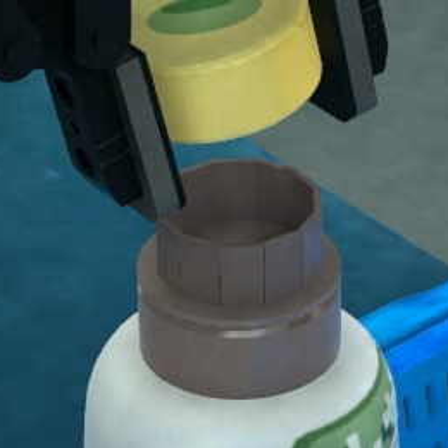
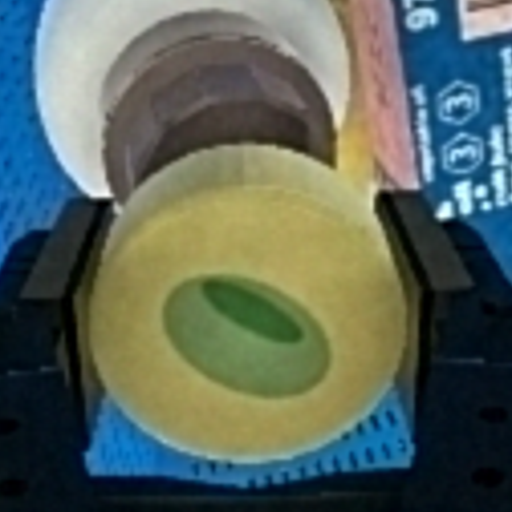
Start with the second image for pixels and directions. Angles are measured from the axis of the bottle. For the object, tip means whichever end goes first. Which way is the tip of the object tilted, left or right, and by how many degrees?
Right, 8 degrees
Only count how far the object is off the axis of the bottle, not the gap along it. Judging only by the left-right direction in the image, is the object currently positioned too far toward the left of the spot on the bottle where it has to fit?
Yes
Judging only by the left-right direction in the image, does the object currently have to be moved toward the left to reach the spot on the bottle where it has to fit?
No
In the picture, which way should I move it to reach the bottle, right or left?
right
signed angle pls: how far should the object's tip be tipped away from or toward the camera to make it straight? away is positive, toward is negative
-8°
